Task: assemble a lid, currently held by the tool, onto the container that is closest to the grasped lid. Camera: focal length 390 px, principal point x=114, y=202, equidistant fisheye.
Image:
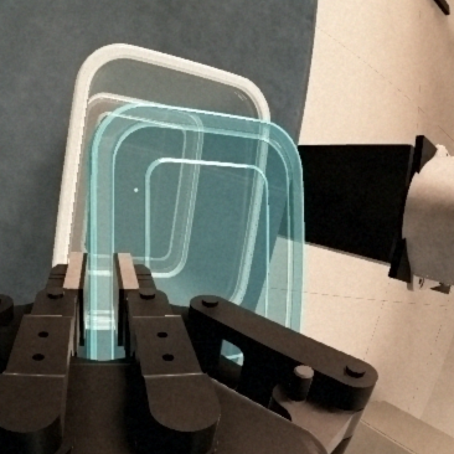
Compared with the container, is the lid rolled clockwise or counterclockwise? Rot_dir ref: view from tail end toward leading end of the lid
counterclockwise

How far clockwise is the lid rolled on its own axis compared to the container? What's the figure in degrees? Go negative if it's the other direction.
-4

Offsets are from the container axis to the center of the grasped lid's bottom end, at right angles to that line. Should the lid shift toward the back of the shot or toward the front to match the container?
Toward the front

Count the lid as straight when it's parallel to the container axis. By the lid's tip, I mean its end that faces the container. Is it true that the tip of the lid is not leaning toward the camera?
Yes

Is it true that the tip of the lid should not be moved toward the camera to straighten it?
No

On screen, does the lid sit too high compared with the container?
No

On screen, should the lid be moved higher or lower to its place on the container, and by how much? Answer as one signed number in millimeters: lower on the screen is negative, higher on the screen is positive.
+26.6 mm

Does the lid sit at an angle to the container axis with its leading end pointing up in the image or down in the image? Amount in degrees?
down, 9°

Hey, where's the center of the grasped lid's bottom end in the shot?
x=206, y=263

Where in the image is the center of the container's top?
x=175, y=196

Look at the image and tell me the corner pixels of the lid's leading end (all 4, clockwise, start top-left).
x=88, y=101, x=290, y=129, x=286, y=380, x=87, y=421

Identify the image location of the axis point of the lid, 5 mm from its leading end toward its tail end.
x=211, y=264

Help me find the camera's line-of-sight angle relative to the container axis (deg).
28°

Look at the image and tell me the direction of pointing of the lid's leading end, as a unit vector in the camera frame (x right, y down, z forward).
[-0.30, 0.07, 0.95]

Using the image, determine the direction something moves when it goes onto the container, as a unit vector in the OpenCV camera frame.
[-0.32, -0.10, 0.94]

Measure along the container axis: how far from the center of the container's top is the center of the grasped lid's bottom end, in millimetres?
20.6 mm

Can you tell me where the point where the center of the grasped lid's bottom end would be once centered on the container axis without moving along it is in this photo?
x=195, y=200

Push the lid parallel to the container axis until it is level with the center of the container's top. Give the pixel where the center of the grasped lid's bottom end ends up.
x=185, y=254

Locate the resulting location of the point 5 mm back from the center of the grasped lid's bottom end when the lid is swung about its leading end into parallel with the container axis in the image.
x=211, y=265
